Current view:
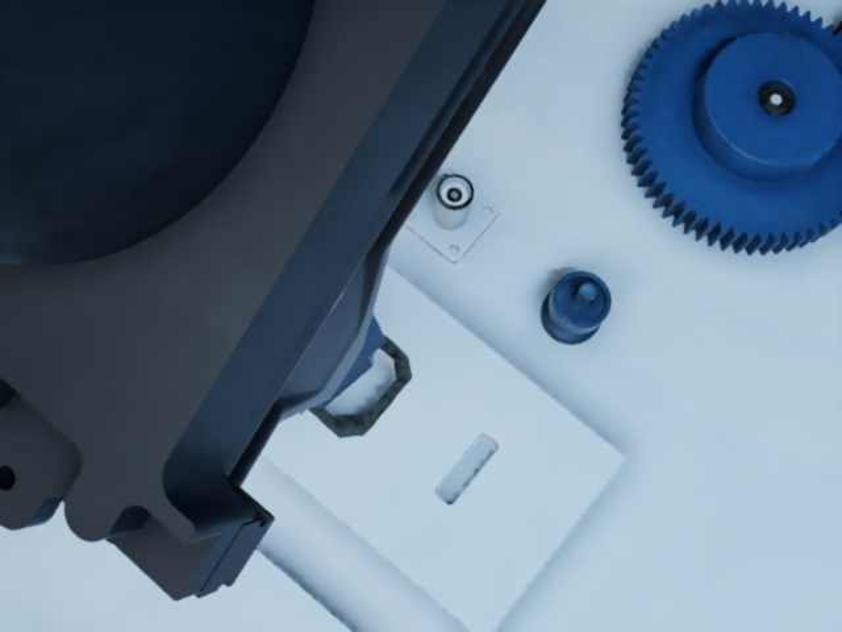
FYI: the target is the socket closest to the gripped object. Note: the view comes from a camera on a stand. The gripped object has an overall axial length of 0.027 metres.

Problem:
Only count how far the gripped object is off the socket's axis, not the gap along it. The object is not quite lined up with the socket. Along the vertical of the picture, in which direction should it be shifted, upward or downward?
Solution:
Upward

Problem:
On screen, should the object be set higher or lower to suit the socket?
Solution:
higher

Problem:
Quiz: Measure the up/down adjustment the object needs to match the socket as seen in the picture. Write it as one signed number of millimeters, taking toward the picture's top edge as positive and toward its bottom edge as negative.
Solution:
+1.7 mm

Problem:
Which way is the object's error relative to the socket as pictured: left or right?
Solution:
Left

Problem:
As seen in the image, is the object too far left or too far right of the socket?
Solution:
Too far left

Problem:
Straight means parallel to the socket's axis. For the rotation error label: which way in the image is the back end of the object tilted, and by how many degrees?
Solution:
Left, 11°

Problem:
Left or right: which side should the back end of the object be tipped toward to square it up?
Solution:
Right
